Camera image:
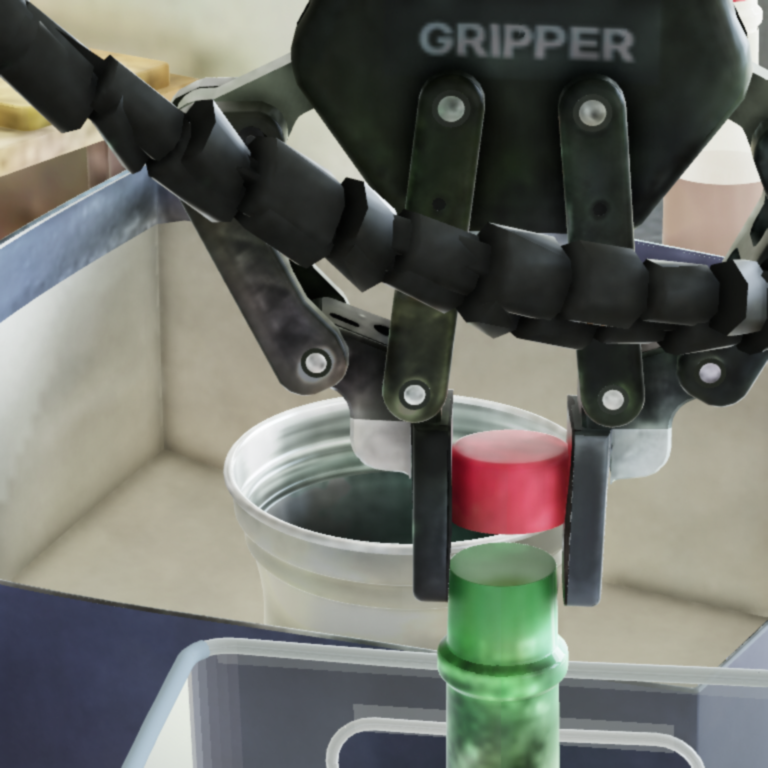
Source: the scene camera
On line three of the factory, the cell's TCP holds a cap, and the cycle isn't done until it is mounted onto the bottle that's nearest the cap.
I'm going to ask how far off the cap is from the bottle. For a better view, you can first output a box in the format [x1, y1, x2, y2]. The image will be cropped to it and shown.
[370, 410, 580, 620]
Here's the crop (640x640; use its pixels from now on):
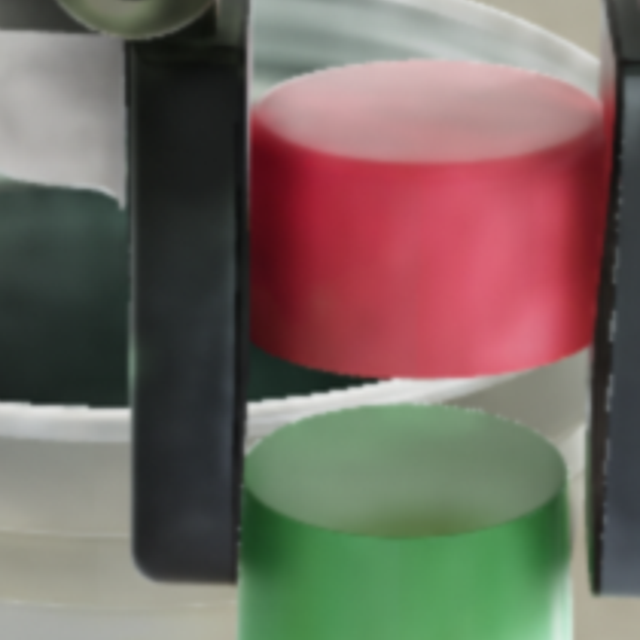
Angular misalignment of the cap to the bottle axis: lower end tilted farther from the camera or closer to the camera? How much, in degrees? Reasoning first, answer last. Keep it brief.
If it were straight, the cap would be seen about 66° from end-on
It's seen about 71° from end-on
Its upper end leans 71 - 66 = 5° farther from the camera, so its lower end points closer to the camera
Answer: Closer, 5 degrees
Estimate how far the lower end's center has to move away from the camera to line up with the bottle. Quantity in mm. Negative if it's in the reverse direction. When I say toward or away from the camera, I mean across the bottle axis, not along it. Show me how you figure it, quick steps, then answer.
Lower end at (422, 318), bottle at (403, 468)
Gap along the axis ≈ 10.0 mm
Pushed straight on, it lands at (422, 461)
Its miss has a component of 7.7 px farther from the camera
Scale that way ≈ 6.49 px/mm
Offset = 7.7 / 6.49 = 1.2 mm
Answer: -1.2
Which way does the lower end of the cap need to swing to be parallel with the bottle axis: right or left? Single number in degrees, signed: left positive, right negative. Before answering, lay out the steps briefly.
Lower end at (422, 318)
10 mm back along its center line: (423, 170)
If it were straight, that would be at (422, 174)
The difference has a component of 1.1 px right
At about 15.76 px/mm, that's 1.1 / 15.76 = 0.1 mm
Its upper end leans asin(0.1 / 10) = 1° that way, so its lower end points left
Answer: -1
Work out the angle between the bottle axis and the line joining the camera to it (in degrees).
65 degrees
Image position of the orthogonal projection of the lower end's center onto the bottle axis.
(403, 326)
